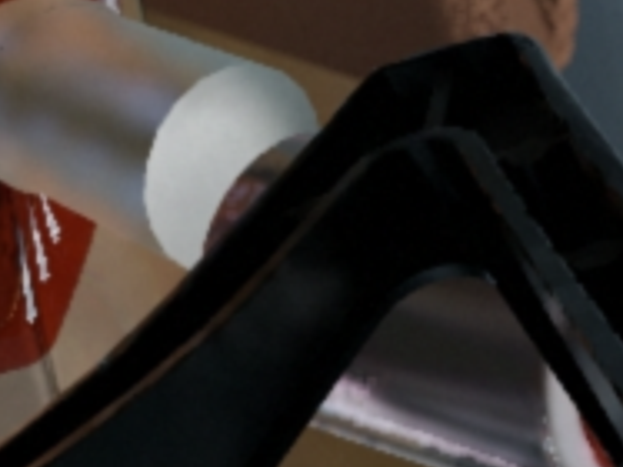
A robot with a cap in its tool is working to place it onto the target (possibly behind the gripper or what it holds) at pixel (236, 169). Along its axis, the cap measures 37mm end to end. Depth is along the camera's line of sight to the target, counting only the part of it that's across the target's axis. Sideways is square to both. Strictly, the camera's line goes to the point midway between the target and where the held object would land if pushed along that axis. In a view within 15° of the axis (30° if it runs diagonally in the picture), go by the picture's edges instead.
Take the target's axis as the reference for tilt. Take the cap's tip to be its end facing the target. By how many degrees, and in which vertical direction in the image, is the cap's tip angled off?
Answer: 8.1° down

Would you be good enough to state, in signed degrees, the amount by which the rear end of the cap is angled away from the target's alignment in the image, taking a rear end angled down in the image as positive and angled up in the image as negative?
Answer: -8.1°

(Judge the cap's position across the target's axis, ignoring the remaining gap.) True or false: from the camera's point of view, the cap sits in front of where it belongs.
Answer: False

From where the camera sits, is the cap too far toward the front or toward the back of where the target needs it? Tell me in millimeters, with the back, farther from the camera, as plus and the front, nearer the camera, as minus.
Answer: +3.9 mm

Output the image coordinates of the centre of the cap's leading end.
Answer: [310, 271]

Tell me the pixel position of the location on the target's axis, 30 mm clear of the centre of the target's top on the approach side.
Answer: [482, 277]

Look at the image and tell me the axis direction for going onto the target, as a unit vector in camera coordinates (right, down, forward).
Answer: [-0.66, -0.17, 0.73]

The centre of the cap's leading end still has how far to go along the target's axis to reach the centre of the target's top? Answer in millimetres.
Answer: 9.1 mm

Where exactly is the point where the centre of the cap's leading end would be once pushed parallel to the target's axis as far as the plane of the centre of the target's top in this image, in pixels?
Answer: [243, 239]

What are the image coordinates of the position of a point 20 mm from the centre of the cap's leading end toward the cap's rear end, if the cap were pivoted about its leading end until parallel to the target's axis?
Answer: [479, 353]

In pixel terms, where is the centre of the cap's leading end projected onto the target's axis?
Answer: [303, 199]

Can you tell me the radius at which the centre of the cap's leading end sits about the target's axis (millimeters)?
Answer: 6.3 mm

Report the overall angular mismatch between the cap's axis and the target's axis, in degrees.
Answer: 8.3°
